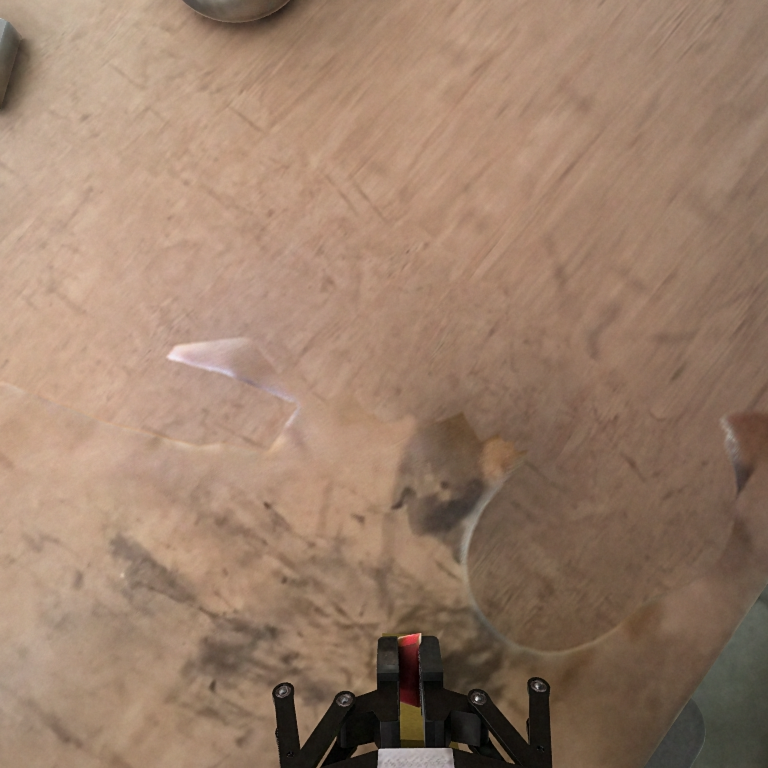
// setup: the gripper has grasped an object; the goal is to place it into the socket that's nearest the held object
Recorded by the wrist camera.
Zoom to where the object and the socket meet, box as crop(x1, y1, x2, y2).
crop(310, 568, 510, 768)
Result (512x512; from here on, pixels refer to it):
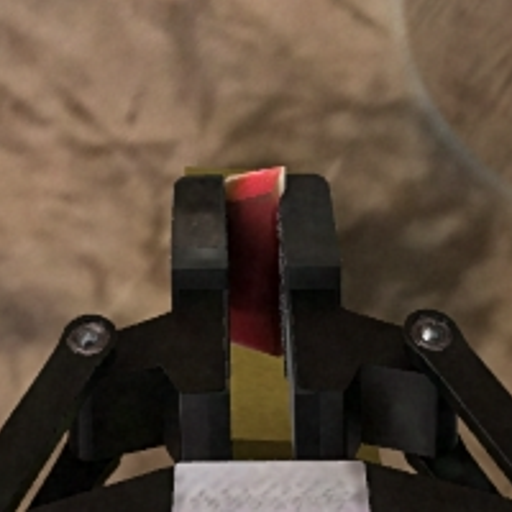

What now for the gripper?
Swing the object's tail end 4° right and 8° away from the camera, pivoting on its leading end. Twist it 26° counterclockwise, as seen from its tail end. Shift the object 3 mm right. Then slide it straight in.

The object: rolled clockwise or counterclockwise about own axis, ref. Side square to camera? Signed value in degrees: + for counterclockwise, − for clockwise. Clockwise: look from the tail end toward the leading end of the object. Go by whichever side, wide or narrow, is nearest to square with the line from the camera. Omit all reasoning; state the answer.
-23

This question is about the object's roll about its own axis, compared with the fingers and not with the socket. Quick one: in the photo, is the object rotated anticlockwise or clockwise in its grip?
It's rotated clockwise in its grip.

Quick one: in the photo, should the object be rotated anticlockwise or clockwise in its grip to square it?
It should be rotated anticlockwise in its grip.
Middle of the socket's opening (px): [272, 462]
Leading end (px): [257, 346]
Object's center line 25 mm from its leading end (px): [252, 180]
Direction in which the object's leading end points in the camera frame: [0.03, 1.00, 0.01]

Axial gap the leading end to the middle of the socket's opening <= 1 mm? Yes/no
No
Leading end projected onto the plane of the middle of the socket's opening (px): [252, 462]
